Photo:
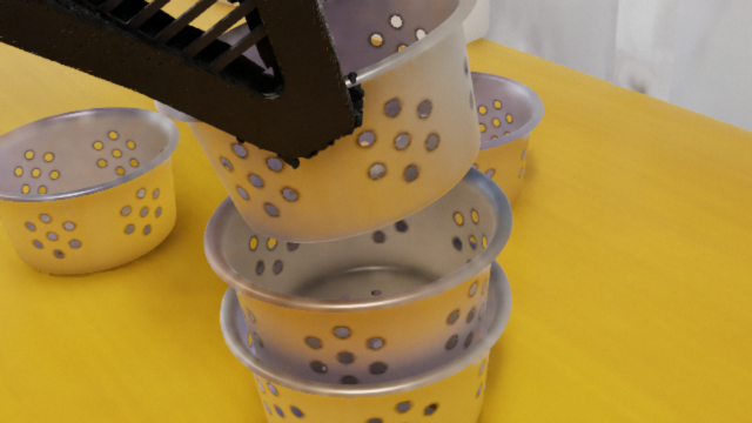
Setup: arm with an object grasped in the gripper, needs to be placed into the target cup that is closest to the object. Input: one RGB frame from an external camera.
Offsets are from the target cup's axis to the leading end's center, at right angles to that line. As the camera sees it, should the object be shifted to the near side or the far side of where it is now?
the near side

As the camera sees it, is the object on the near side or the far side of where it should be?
the far side

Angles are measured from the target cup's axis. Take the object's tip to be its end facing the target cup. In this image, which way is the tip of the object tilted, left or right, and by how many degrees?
Right, 13 degrees

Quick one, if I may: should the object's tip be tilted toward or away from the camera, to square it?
Away

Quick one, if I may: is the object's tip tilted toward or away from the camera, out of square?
Toward

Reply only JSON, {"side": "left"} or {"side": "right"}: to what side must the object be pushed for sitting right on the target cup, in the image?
{"side": "left"}

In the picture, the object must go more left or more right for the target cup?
More left

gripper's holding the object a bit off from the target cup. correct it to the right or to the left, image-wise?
to the left
